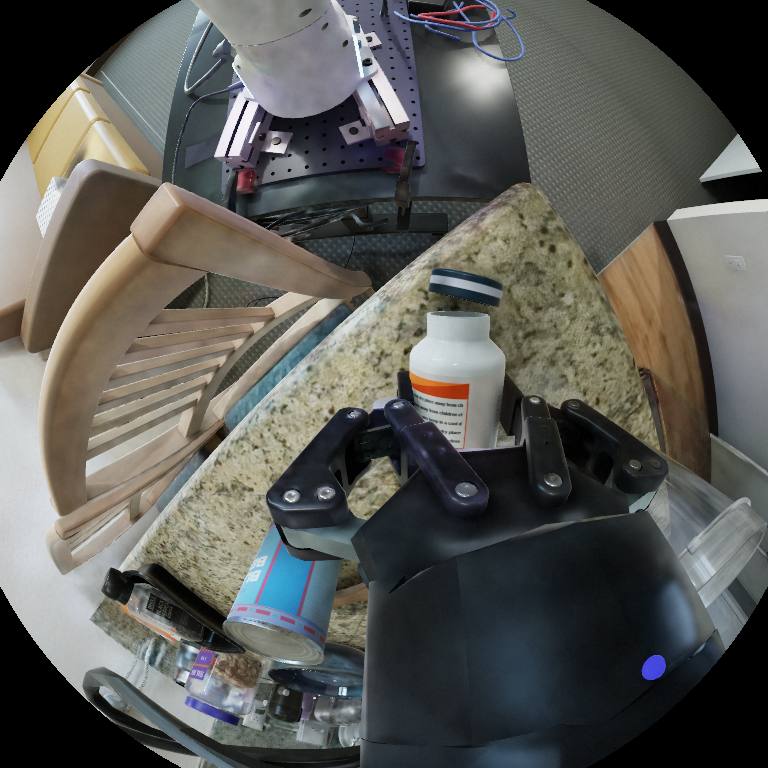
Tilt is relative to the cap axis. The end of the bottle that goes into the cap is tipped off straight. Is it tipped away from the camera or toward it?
toward
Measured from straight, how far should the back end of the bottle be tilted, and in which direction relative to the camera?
3.5°, toward the camera
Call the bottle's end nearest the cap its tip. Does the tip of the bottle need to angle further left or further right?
Further right
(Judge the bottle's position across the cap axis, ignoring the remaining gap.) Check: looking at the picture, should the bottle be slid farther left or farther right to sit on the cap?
Farther right
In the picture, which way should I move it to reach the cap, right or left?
right
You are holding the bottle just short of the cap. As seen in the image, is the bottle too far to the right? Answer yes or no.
No
